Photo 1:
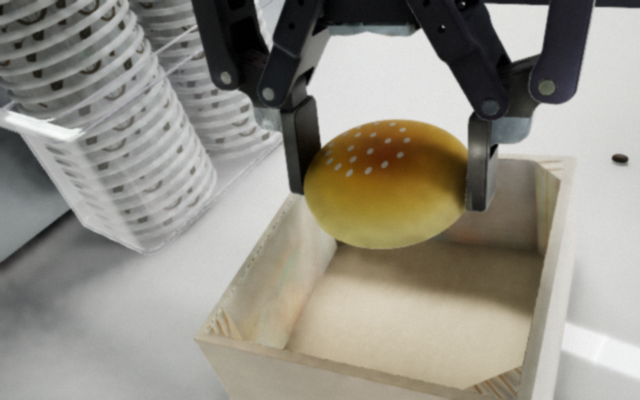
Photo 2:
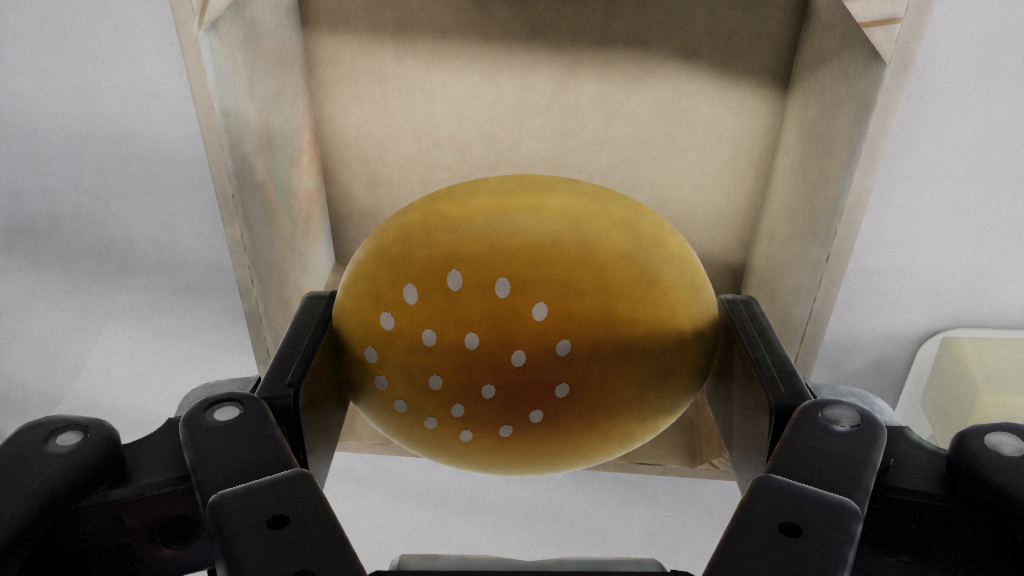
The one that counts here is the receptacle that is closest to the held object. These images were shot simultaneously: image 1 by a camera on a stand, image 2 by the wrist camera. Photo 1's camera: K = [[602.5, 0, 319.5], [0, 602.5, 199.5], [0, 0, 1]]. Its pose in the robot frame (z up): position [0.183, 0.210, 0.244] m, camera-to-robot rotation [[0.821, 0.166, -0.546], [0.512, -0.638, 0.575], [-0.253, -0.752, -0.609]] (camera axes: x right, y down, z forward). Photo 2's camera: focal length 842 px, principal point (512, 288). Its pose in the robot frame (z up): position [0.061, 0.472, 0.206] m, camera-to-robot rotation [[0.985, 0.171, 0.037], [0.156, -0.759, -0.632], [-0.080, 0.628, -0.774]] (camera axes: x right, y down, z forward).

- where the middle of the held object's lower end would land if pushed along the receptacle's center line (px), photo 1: (400, 233)
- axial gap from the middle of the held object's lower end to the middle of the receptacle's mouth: 0.0258 m
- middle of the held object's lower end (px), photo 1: (389, 188)
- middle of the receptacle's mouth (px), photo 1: (393, 243)
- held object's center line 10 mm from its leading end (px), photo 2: (524, 362)
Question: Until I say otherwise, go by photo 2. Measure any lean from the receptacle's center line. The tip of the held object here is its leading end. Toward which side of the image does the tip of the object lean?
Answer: Left
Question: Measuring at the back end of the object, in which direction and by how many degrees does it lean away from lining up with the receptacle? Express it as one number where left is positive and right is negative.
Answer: -5°
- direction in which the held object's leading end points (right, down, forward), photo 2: [0.00, -0.66, 0.75]
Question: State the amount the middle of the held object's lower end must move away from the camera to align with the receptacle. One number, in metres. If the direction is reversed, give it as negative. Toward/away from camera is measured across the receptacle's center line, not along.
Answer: +0.0062
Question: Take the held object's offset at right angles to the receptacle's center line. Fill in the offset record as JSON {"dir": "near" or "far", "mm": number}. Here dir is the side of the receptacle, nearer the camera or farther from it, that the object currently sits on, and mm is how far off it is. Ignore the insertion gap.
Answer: {"dir": "near", "mm": 6.2}
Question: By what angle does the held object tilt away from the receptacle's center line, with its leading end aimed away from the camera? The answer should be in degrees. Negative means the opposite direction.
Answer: -2
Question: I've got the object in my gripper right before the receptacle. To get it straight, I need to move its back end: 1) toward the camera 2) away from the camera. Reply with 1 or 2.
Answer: 1
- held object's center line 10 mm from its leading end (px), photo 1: (386, 170)
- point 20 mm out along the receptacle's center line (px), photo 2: (520, 326)
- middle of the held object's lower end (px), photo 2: (523, 323)
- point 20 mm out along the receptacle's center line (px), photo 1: (385, 208)
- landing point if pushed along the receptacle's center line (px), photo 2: (532, 241)
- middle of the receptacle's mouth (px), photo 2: (527, 264)
